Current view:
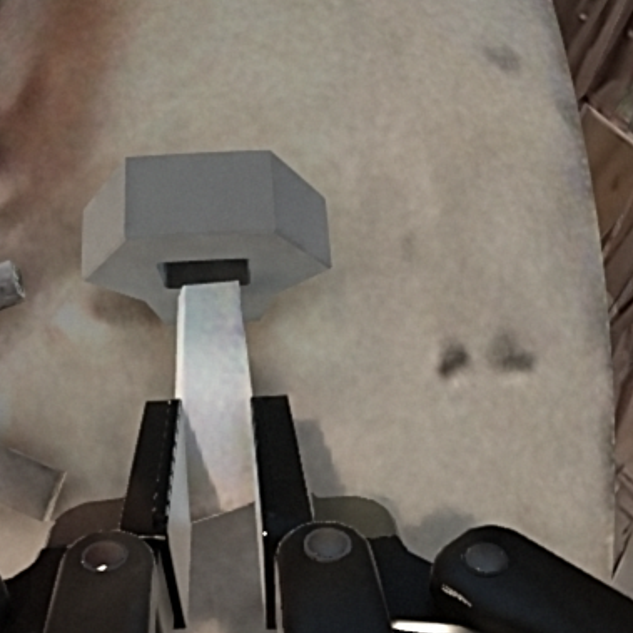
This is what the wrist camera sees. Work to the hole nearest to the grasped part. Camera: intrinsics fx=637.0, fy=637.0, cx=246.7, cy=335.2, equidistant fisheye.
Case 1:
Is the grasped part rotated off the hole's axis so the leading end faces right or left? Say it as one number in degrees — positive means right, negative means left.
0
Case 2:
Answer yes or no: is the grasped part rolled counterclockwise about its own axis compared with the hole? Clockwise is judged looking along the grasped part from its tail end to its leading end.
no
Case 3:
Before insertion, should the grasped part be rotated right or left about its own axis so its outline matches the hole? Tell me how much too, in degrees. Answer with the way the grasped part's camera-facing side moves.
left, 10 deg
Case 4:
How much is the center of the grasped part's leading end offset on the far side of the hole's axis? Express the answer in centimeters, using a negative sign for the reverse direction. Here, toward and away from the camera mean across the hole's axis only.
0.6
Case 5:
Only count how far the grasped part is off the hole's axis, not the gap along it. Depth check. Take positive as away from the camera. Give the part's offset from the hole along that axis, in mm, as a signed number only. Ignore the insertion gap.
+6
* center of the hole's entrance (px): [205, 274]
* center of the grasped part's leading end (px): [207, 287]
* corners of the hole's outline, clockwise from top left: [155, 262], [252, 257], [250, 285], [165, 289]
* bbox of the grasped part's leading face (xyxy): [177, 279, 240, 295]
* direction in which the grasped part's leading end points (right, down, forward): [-0.06, -0.98, 0.17]
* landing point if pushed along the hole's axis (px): [207, 283]
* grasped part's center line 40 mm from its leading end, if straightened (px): [216, 494]
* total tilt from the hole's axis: 2 deg
